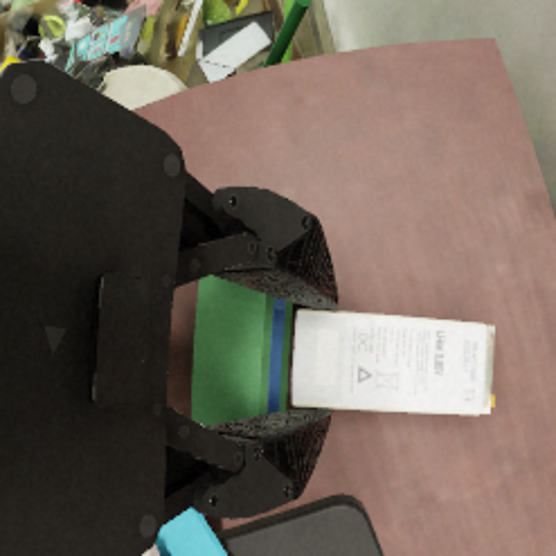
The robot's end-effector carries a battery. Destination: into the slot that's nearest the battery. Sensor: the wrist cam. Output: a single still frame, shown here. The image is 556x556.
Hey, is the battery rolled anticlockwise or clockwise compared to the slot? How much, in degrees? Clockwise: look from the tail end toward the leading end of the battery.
3.9 degrees clockwise

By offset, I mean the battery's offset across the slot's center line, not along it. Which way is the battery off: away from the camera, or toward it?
away

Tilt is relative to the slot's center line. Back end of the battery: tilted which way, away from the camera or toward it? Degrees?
Away from the camera, 19.1°

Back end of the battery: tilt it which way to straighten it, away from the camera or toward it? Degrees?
Toward the camera, 19.1°

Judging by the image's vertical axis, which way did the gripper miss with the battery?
Up
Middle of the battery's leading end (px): (293, 357)
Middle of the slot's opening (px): (275, 362)
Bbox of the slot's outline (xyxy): [268, 305, 284, 420]
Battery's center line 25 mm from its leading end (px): (347, 360)
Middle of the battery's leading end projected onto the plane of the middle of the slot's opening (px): (283, 356)
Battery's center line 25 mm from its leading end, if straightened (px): (344, 361)
